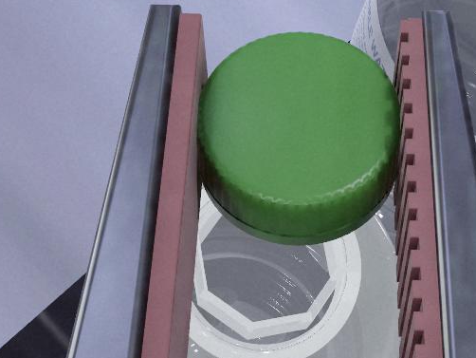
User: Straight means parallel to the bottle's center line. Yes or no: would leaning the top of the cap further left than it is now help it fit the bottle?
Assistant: no

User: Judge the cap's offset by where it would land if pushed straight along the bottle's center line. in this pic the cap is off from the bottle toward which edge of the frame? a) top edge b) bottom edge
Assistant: a

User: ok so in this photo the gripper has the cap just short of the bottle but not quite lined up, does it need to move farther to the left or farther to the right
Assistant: farther to the left

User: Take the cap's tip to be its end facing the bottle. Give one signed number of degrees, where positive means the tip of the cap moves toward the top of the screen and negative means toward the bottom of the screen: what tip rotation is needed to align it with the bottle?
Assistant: 12.9
